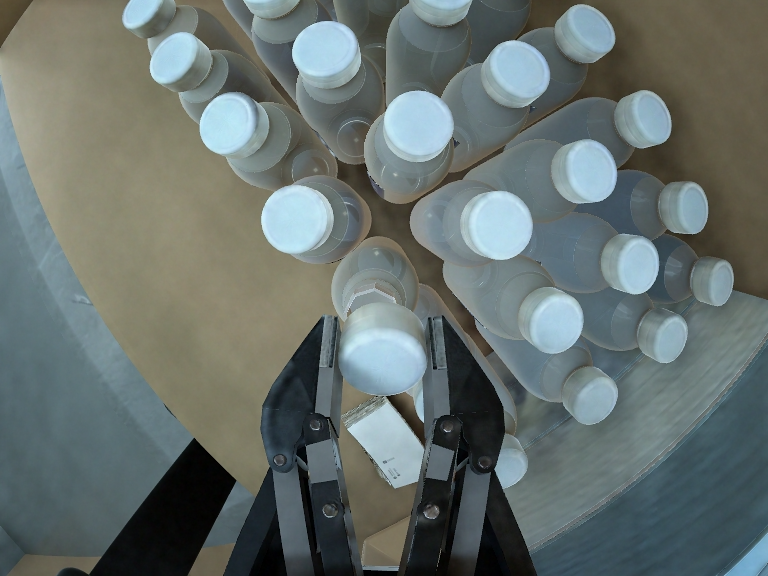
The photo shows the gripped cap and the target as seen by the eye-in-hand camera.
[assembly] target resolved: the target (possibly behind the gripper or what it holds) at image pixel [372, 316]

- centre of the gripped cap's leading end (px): (383, 336)
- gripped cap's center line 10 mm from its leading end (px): (382, 353)
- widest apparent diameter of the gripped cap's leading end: 83 px
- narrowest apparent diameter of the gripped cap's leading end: 65 px
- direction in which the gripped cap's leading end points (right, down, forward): [0.01, -0.50, 0.87]
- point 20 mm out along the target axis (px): (370, 329)
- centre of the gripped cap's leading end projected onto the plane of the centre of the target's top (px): (383, 316)
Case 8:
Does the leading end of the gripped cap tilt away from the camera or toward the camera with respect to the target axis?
toward
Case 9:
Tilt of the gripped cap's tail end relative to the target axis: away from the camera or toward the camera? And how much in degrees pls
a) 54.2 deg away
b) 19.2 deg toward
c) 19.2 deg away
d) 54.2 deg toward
c
